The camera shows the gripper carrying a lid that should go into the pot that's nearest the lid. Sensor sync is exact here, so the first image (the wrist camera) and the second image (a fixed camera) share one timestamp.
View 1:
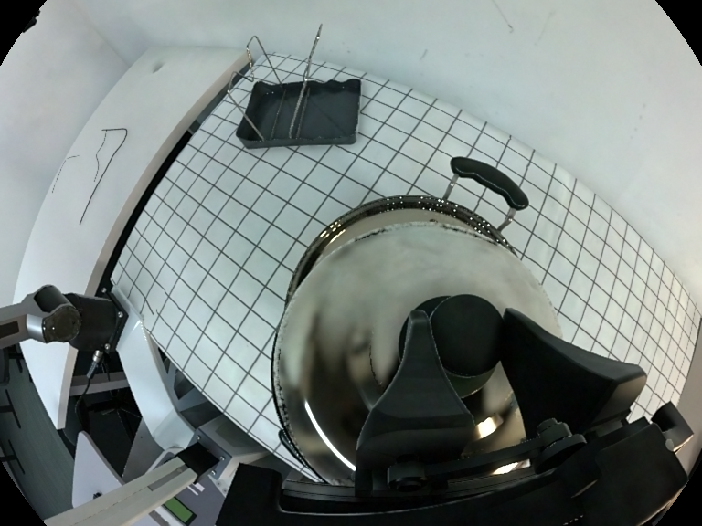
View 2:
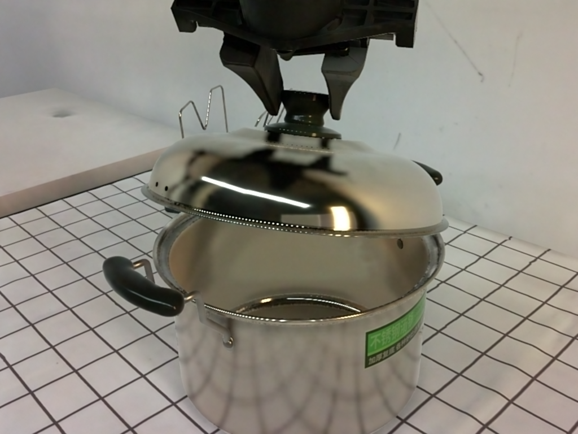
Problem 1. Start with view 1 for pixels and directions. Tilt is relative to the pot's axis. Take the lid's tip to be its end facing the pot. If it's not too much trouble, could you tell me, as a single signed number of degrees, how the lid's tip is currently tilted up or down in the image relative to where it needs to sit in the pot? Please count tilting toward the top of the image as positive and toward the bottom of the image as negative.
-16°
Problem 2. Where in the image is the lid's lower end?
(429, 361)
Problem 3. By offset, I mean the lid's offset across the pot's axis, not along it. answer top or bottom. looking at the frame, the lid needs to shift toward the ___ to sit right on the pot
top
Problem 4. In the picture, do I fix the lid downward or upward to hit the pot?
Fix it upward in the picture.
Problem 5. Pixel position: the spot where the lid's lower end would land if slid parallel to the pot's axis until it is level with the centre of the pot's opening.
(420, 353)
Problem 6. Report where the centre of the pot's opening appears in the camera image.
(415, 321)
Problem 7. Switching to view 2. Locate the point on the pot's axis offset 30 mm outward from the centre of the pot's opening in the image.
(297, 202)
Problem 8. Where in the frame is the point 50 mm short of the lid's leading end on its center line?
(303, 132)
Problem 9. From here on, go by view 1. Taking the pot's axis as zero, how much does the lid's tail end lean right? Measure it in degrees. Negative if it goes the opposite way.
4
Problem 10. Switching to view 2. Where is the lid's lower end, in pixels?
(295, 202)
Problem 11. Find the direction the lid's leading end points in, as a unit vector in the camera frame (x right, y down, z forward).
[-0.11, 0.98, 0.18]
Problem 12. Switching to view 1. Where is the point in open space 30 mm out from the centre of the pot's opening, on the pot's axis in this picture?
(421, 321)
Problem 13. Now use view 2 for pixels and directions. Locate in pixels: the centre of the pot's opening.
(298, 237)
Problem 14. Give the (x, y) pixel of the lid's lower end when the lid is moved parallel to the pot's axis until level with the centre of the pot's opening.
(295, 254)
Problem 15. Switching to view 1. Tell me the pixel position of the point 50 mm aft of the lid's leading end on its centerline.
(452, 348)
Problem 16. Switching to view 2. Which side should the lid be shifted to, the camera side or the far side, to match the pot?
The far side, 27.7 mm.
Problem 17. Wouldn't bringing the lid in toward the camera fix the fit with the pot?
No
